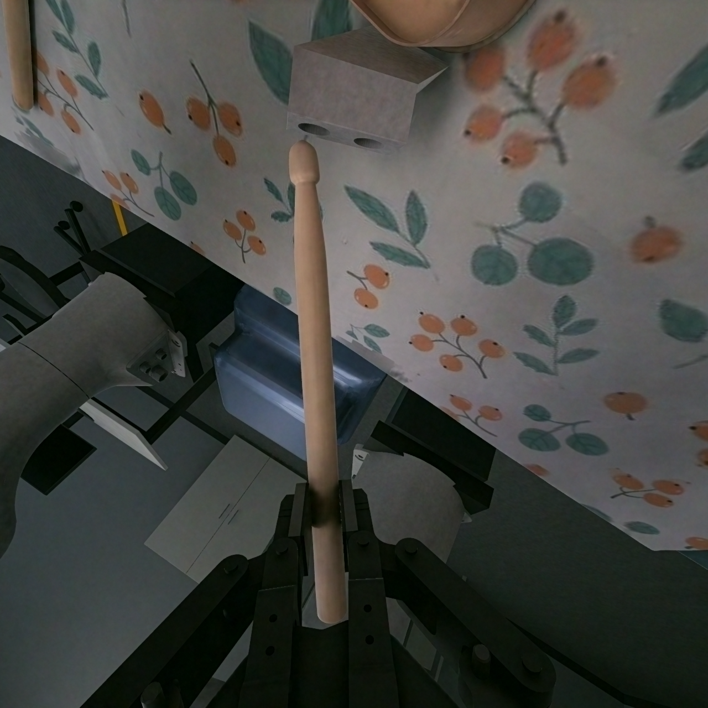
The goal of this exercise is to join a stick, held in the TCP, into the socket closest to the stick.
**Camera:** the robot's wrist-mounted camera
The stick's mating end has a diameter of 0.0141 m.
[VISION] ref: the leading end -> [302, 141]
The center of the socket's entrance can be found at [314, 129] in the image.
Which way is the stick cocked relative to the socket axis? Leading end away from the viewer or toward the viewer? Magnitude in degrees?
Away, 13°

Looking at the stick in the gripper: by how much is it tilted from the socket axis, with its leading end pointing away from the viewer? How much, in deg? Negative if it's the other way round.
13

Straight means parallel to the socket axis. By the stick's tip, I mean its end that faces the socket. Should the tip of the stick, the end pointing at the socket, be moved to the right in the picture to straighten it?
Yes

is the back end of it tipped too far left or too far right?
right
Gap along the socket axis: 5.6 mm
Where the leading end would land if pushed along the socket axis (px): [303, 127]
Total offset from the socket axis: 4.8 mm
